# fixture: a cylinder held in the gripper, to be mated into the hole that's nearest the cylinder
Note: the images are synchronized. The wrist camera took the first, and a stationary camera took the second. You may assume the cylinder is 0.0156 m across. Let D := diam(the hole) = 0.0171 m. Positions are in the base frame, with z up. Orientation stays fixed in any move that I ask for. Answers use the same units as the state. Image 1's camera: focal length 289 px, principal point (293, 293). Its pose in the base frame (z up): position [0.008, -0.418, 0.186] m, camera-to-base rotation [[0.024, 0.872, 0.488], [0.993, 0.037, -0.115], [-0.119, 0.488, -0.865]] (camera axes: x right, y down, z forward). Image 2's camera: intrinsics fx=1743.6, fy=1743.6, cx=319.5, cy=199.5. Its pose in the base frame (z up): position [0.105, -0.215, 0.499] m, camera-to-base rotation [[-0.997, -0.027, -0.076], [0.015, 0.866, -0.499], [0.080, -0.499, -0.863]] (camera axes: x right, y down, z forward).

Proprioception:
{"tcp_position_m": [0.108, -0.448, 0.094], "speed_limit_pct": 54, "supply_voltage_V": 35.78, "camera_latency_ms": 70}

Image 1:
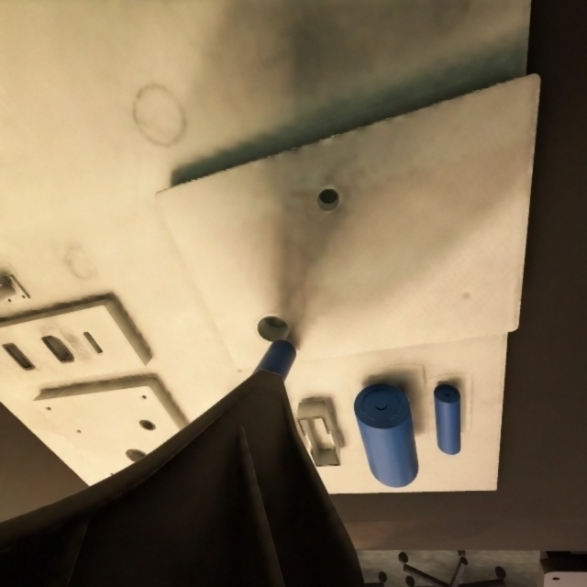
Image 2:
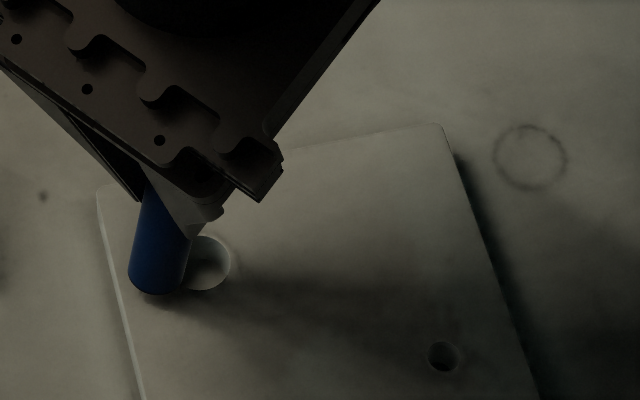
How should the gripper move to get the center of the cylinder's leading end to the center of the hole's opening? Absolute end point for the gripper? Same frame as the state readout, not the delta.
[0.096, -0.454, 0.091]
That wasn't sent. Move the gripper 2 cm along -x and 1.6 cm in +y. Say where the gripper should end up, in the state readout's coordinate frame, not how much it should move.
[0.088, -0.432, 0.094]
